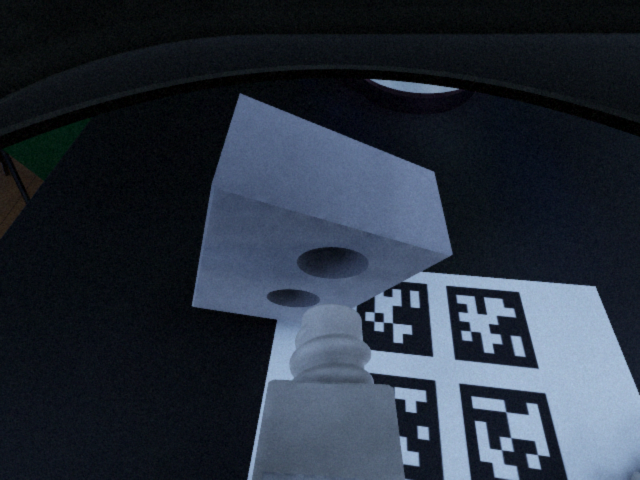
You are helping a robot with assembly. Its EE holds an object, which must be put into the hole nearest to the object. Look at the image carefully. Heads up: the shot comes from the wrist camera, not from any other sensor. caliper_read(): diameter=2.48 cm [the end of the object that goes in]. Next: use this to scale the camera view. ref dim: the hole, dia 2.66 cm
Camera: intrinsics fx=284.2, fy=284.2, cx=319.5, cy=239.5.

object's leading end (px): [331, 319]
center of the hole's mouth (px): [332, 264]
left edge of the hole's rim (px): [296, 263]
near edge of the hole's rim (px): [332, 247]
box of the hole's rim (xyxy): [297, 247, 368, 278]
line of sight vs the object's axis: 60 degrees
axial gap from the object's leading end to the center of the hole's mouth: 20.1 mm
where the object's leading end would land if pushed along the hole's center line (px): [332, 265]
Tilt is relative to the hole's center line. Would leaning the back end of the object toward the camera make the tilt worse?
Yes
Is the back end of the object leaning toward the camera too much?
Yes
